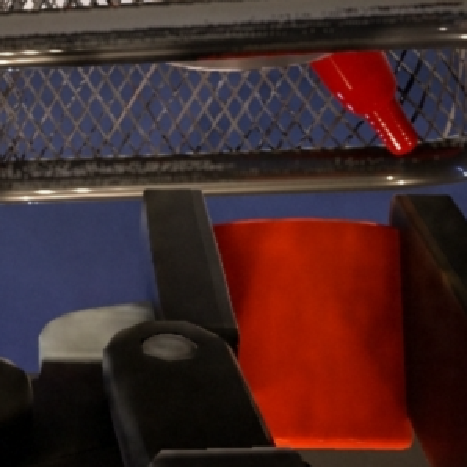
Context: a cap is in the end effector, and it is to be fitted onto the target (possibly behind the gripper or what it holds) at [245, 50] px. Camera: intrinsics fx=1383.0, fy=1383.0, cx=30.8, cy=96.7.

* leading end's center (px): [289, 235]
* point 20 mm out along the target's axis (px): [251, 207]
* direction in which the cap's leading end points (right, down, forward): [0.01, -0.97, 0.24]
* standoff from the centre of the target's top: 23 mm
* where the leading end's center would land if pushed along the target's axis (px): [281, 49]
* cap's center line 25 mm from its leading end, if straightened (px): [298, 445]
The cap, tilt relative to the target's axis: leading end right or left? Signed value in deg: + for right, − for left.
0.6
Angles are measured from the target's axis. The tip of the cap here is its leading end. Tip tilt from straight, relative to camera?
1.9° away from the camera.
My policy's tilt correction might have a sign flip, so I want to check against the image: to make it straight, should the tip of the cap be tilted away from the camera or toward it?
The tip should be tilted toward the camera.
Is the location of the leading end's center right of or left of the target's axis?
right
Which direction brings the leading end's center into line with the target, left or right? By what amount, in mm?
left, 4 mm
